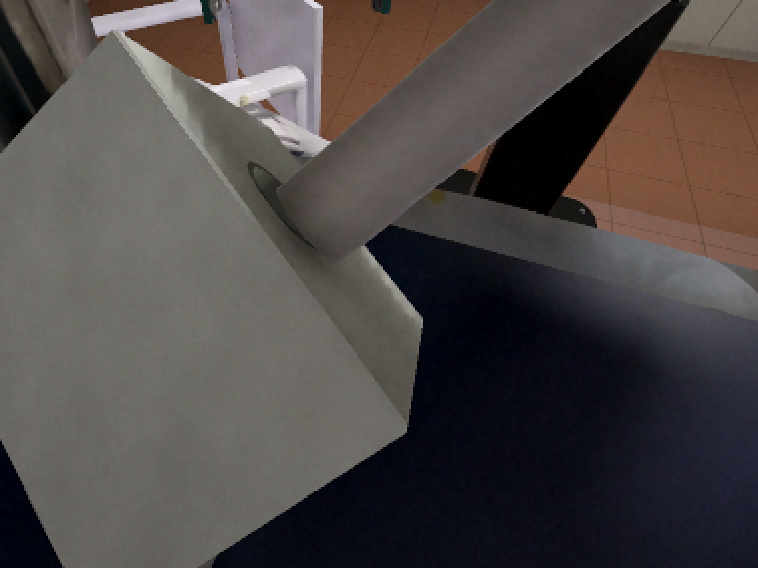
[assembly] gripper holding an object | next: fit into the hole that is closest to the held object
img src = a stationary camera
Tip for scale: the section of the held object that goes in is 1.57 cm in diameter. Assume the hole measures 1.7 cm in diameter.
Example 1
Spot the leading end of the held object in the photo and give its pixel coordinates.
x=309, y=225
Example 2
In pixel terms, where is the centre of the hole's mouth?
x=287, y=205
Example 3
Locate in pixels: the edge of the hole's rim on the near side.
x=276, y=211
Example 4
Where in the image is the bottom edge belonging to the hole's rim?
x=319, y=243
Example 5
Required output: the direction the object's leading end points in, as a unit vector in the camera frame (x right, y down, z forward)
[-0.74, 0.63, 0.22]
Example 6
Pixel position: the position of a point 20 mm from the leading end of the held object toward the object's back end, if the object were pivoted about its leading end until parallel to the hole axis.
x=406, y=144
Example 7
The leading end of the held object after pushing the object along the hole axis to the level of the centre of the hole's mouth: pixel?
x=302, y=230
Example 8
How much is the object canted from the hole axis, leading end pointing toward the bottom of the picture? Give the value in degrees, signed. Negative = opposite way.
0
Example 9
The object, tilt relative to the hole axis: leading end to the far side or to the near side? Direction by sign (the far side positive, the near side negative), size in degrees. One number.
-1
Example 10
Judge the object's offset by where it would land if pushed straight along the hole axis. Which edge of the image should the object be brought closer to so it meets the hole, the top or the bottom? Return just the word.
top
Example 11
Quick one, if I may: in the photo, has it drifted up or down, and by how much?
Down, 5.0 mm
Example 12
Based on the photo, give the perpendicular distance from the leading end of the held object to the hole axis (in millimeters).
6.3
